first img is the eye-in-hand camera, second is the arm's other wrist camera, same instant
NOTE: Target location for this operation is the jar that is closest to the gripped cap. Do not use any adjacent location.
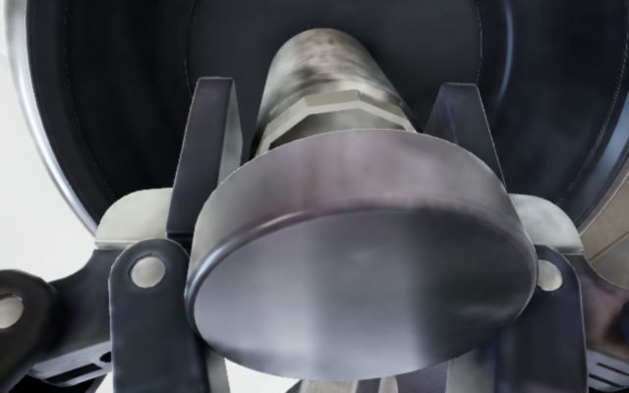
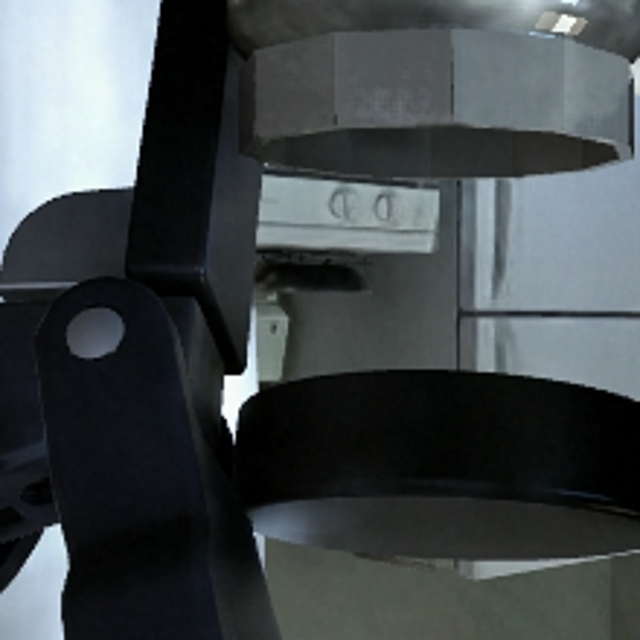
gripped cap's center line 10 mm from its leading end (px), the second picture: (452, 523)
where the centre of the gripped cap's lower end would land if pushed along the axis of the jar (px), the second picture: (456, 164)
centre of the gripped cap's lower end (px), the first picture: (351, 248)
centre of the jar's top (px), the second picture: (440, 156)
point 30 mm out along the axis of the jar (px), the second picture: (441, 459)
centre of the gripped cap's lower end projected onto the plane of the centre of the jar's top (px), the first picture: (337, 168)
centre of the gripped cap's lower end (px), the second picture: (457, 427)
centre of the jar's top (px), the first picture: (342, 192)
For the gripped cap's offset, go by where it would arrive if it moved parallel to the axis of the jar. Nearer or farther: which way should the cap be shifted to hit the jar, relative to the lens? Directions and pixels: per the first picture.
Farther
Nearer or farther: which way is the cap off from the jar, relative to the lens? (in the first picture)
Nearer
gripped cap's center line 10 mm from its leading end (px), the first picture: (360, 310)
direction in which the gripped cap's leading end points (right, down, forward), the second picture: [0.03, -0.96, 0.27]
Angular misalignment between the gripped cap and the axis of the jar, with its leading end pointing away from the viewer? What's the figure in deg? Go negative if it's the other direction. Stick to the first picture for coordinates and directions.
-18
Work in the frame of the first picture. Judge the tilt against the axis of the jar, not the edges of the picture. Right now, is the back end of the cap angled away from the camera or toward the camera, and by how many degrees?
Away from the camera, 18 degrees
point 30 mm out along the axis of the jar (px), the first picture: (360, 290)
